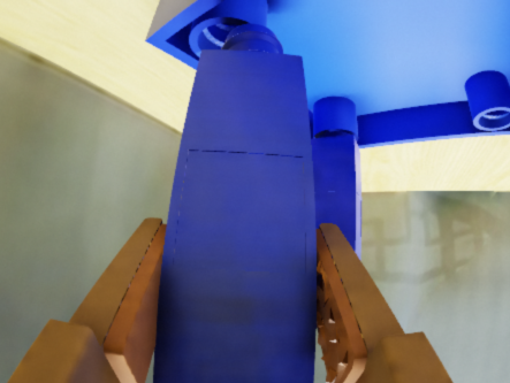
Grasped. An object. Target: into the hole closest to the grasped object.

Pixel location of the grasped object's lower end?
(251, 43)
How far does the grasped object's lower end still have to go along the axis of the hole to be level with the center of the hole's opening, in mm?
4.2 mm
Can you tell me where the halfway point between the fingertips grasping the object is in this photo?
(239, 247)
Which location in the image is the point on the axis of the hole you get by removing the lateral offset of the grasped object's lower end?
(226, 51)
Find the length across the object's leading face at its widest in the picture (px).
53 px
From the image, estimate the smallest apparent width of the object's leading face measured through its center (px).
40 px
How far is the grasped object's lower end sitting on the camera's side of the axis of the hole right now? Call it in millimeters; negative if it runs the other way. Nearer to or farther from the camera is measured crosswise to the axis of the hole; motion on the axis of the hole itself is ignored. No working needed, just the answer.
6.2
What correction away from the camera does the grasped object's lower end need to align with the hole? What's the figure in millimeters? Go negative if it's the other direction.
6.2
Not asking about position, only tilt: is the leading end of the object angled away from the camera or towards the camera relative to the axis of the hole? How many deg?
away, 12°
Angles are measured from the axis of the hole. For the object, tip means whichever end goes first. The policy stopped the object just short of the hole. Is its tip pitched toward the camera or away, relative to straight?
Its tip is pitched away from the camera.
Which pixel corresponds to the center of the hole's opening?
(227, 43)
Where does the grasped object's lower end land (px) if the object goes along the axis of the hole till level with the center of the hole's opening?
(252, 36)
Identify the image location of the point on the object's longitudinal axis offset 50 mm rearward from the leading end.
(245, 147)
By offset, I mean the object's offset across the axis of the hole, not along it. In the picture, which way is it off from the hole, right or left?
right
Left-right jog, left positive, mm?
9.7 mm
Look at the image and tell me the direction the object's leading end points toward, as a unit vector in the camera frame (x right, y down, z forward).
[0.05, -0.94, 0.33]
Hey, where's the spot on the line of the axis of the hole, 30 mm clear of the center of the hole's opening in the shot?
(219, 103)
